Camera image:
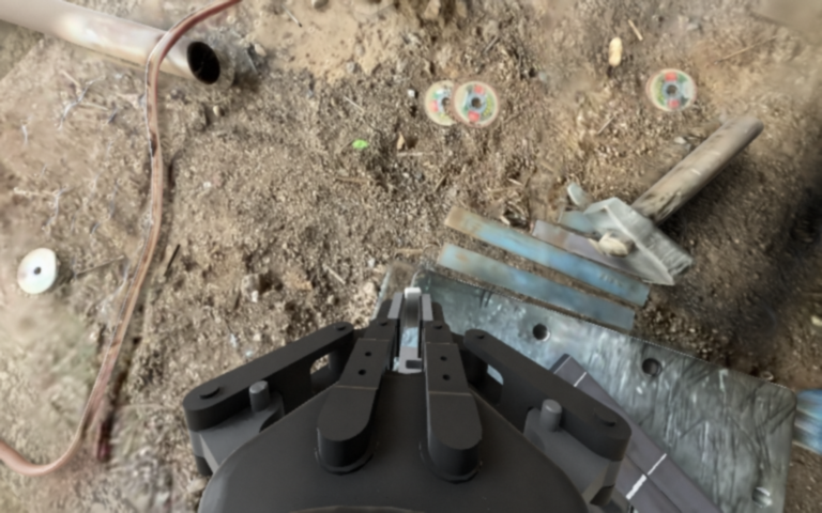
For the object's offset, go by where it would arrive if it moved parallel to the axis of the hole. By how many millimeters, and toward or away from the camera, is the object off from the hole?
8 mm away from the camera.
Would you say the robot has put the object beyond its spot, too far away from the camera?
Yes
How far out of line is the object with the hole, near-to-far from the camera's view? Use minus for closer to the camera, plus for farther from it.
+8 mm
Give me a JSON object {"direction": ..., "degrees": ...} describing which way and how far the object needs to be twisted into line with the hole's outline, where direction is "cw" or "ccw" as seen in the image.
{"direction": "cw", "degrees": 12}
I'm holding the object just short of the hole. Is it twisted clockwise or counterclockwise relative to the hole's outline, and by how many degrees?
Counterclockwise, 12 degrees.
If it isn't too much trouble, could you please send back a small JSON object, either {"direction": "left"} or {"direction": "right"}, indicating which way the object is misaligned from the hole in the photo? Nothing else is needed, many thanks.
{"direction": "left"}
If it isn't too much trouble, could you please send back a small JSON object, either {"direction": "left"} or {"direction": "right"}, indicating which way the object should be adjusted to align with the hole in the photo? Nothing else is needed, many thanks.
{"direction": "right"}
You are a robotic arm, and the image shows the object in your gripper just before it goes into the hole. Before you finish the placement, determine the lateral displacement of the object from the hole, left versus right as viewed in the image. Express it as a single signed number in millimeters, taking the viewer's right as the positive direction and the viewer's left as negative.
-3 mm
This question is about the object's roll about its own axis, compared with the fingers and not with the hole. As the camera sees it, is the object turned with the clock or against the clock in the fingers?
against
